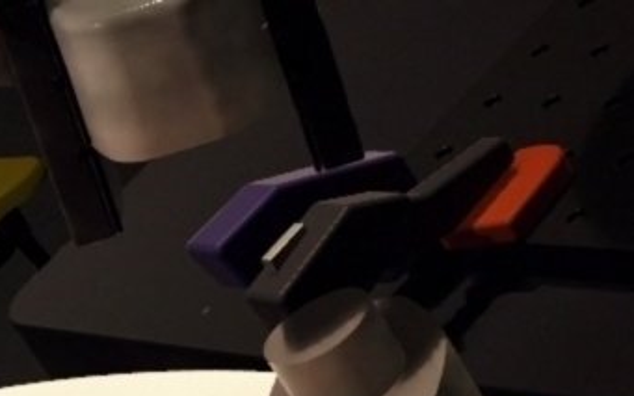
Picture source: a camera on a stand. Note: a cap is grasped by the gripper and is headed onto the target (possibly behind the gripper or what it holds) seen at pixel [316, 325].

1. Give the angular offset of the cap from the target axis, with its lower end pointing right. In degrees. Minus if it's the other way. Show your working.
Lower end at (185, 94)
10 mm back along its center line: (164, 31)
If it were straight, that would be at (150, 39)
The difference has a component of 16.5 px right
At about 7.06 px/mm, that's 16.5 / 7.06 = 2.3 mm
Its upper end leans asin(2.3 / 10) = 13° that way, so its lower end points left
=> -13

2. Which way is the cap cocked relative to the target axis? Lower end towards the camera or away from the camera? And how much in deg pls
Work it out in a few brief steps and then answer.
Lower end at (185, 94)
10 mm back along its center line: (164, 31)
If it were straight, that would be at (150, 39)
The difference has a component of 0.4 px away from the camera
At about 2.3 px/mm, that's 0.4 / 2.3 = 0.2 mm
Its upper end leans asin(0.2 / 10) = 1° that way, so its lower end points towards the camera
=> Towards, 1 degree

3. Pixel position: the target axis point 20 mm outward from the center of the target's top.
(249, 222)

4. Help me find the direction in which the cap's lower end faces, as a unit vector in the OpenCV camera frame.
[0.31, 0.86, 0.40]

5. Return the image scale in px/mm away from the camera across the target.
2.9

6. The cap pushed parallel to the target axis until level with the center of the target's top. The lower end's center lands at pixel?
(328, 316)

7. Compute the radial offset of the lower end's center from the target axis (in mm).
2.3 mm
